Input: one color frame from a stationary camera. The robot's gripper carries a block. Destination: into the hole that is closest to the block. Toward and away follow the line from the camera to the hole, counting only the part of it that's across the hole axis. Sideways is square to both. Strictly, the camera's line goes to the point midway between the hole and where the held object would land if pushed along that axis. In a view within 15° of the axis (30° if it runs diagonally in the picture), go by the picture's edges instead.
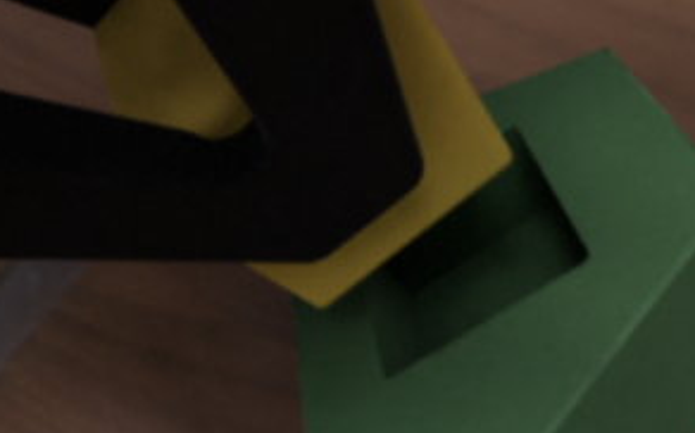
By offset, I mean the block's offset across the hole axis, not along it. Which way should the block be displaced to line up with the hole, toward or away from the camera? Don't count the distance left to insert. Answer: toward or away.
toward
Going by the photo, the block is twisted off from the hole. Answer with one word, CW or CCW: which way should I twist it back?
CW
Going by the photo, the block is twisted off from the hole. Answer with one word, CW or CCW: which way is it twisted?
CCW
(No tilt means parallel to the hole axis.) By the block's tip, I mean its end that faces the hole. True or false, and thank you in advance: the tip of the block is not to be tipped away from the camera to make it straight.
True
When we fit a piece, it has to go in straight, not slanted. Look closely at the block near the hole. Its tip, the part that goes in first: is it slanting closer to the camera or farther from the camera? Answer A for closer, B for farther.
B
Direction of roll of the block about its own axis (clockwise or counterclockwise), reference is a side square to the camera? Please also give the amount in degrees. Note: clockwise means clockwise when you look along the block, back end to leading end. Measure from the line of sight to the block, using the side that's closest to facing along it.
clockwise, 10 degrees
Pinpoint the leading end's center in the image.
[371, 167]
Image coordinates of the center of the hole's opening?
[452, 248]
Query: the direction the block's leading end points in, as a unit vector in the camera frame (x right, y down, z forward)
[0.53, 0.27, 0.80]
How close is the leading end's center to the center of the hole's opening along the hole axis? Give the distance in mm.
14.2 mm
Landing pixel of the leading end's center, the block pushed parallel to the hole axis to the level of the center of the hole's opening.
[435, 236]
